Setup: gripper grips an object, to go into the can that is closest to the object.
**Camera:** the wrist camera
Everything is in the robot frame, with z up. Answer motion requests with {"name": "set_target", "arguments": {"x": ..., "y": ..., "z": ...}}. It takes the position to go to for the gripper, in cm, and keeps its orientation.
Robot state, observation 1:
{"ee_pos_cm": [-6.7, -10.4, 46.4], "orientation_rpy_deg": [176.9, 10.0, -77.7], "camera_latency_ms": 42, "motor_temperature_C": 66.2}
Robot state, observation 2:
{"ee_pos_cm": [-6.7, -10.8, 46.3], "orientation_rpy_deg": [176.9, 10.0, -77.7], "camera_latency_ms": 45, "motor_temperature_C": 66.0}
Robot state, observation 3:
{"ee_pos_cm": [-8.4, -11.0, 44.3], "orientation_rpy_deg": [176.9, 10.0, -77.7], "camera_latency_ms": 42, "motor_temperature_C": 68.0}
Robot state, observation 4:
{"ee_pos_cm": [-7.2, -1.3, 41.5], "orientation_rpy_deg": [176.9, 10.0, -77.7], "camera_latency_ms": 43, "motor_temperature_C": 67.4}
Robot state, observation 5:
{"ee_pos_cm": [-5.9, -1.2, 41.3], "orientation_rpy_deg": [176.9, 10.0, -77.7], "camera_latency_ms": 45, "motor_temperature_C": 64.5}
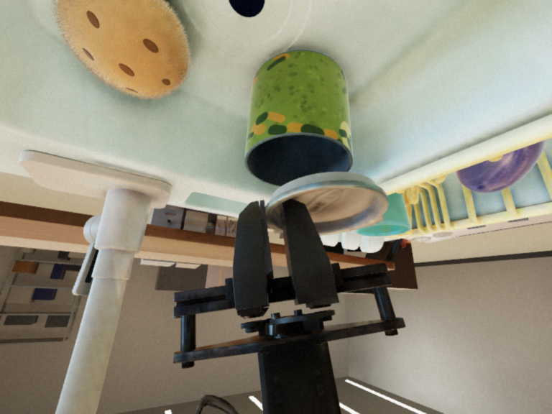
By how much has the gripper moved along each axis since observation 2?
[0.8, 9.6, -5.0]
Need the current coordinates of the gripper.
[-5.9, -1.2, 41.3]
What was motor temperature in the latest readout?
64.5 C
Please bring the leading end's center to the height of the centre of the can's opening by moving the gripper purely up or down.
{"name": "set_target", "arguments": {"x": -5.9, "y": -1.2, "z": 39.0}}
